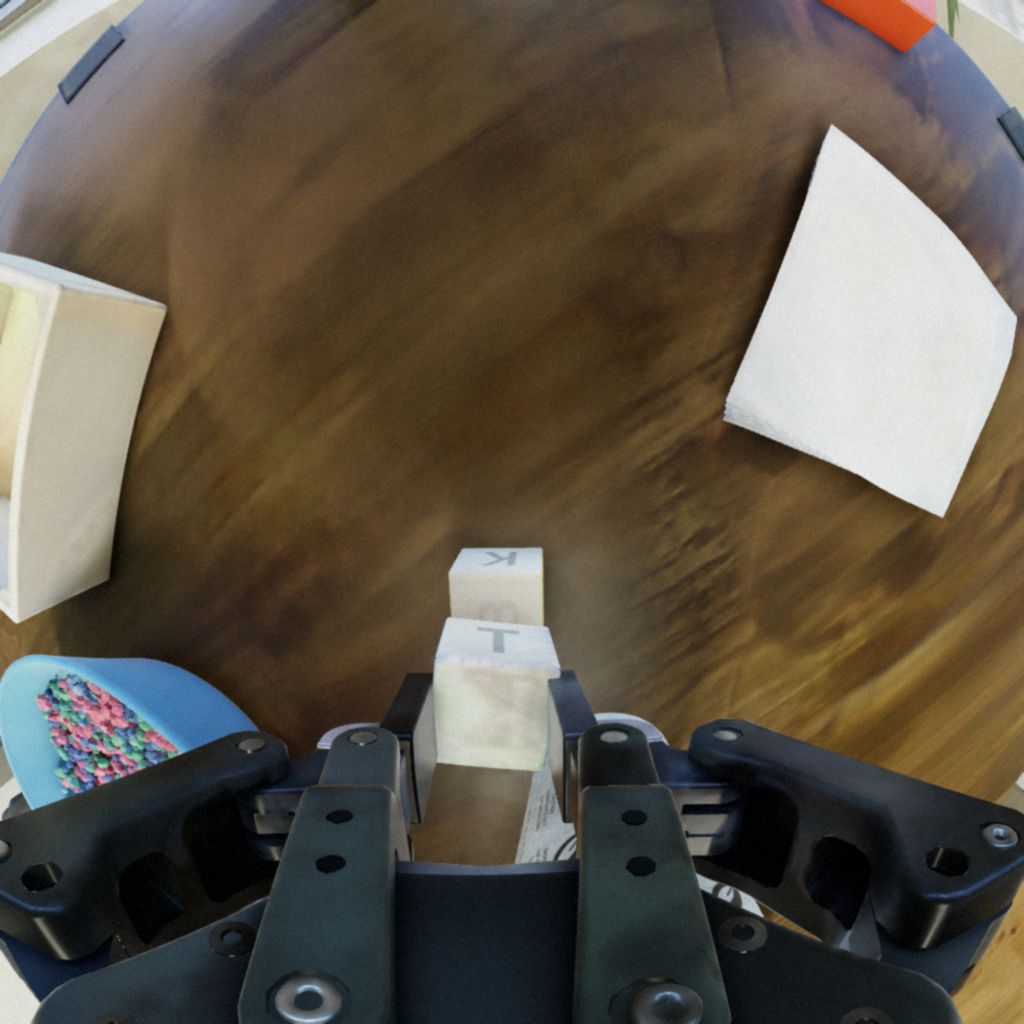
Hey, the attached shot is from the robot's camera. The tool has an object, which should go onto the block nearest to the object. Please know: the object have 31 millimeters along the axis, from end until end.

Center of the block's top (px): (496, 615)
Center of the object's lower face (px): (492, 668)
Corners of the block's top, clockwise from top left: (447, 571), (543, 570), (544, 657), (452, 656)
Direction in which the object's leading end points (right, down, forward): [-0.04, -0.10, 0.99]
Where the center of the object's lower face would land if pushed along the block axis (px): (496, 646)
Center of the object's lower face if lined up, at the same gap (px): (492, 635)

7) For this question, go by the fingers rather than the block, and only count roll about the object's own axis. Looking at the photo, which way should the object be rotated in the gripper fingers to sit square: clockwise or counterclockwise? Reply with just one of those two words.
counterclockwise

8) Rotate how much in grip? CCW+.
+8°

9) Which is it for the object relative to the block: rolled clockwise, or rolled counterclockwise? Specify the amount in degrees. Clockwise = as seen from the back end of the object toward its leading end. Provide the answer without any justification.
Clockwise, 8°

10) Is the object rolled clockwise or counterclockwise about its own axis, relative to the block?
Clockwise

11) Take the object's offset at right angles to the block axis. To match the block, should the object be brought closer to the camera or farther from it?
Closer

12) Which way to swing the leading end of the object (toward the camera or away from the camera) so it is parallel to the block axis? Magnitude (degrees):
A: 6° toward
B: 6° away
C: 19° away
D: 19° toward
A
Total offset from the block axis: 10.8 mm
